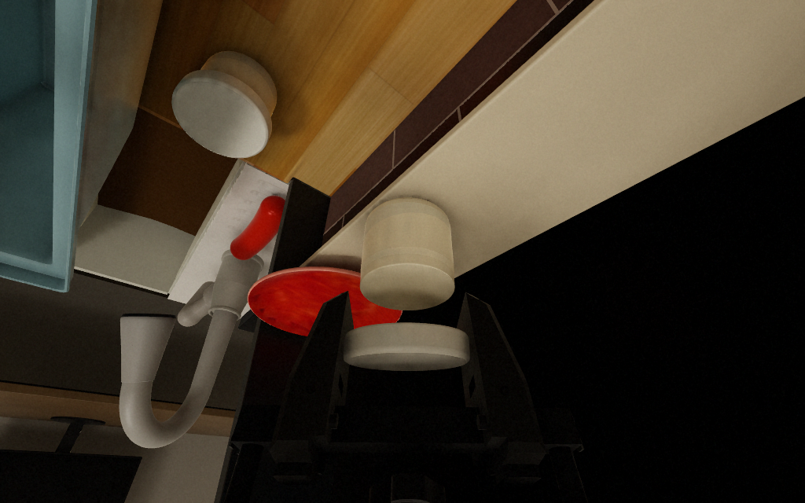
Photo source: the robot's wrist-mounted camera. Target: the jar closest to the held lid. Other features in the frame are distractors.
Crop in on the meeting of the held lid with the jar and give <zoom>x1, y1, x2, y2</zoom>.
<zoom>290, 210, 490, 410</zoom>
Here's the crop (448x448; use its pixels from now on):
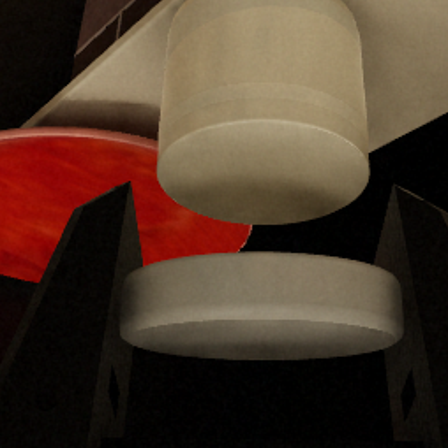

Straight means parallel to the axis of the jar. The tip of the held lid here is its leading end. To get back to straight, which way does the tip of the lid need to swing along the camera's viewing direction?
Away from the camera

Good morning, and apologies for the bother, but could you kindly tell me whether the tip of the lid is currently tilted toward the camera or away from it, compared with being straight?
Toward

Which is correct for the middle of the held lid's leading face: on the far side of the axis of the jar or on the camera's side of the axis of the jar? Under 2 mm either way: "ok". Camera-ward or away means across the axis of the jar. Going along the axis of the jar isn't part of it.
camera's side

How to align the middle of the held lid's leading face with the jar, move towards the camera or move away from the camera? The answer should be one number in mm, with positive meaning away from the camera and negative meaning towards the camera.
3
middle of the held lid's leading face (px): (261, 286)
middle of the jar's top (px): (262, 179)
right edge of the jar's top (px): (370, 180)
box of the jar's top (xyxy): [158, 122, 370, 225]
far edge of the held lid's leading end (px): (260, 312)
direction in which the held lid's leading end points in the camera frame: [0.01, -0.89, 0.45]
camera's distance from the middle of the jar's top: 13.8 cm
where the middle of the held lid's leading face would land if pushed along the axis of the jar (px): (261, 171)
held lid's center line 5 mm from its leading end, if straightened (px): (260, 317)
